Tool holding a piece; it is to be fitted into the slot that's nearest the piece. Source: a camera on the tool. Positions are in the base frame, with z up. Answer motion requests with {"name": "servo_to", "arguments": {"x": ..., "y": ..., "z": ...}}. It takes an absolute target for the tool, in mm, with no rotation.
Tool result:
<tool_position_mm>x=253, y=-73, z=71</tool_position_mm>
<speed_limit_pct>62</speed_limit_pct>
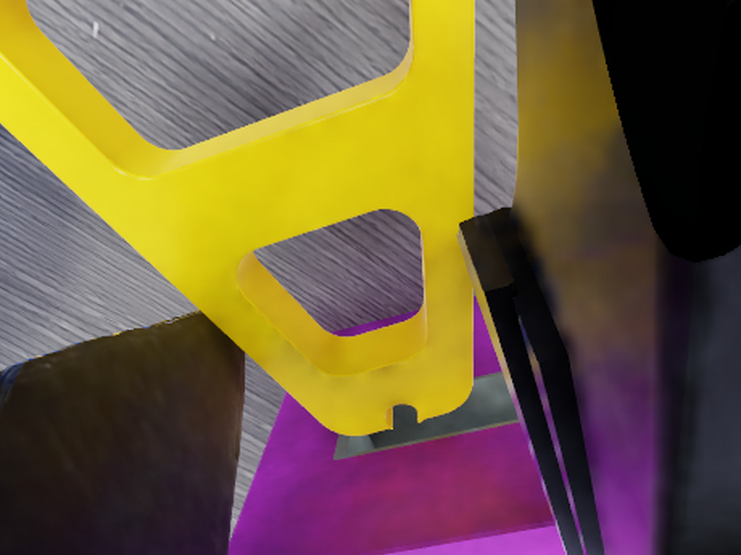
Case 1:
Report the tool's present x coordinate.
253
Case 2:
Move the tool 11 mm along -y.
{"name": "servo_to", "arguments": {"x": 253, "y": -84, "z": 71}}
